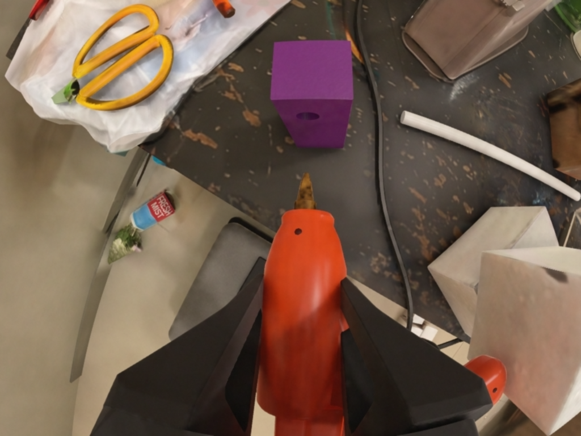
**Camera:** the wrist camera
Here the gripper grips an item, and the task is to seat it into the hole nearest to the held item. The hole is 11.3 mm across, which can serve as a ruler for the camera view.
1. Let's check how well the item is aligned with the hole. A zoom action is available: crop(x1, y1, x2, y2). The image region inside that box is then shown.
crop(210, 30, 430, 250)
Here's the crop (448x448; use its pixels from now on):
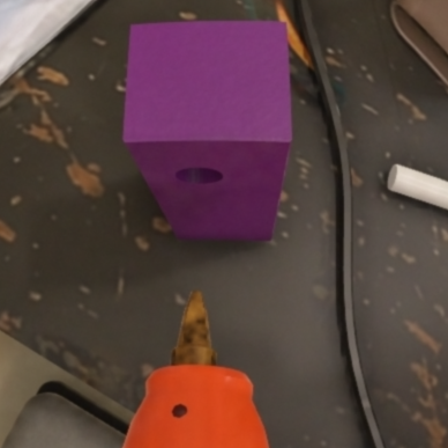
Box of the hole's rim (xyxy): [175, 167, 223, 183]

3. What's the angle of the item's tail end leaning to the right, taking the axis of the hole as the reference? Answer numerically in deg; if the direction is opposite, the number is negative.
0
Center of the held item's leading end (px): (196, 292)
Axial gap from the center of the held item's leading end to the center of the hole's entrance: 28 mm
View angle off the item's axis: 68 degrees

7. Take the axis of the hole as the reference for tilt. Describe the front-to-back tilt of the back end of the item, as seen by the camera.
Leaning toward the camera

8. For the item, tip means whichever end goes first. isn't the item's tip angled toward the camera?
no

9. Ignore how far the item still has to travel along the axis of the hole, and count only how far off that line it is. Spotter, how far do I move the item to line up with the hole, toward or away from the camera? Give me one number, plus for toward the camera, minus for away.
-2 mm

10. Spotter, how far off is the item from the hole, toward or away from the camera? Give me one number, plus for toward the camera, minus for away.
+2 mm
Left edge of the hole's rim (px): (175, 175)
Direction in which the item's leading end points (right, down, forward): [0.06, -0.97, 0.22]
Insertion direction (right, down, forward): [0.04, -1.00, -0.04]
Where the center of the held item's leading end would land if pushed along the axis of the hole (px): (199, 172)
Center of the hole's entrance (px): (199, 175)
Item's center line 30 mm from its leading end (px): (190, 426)
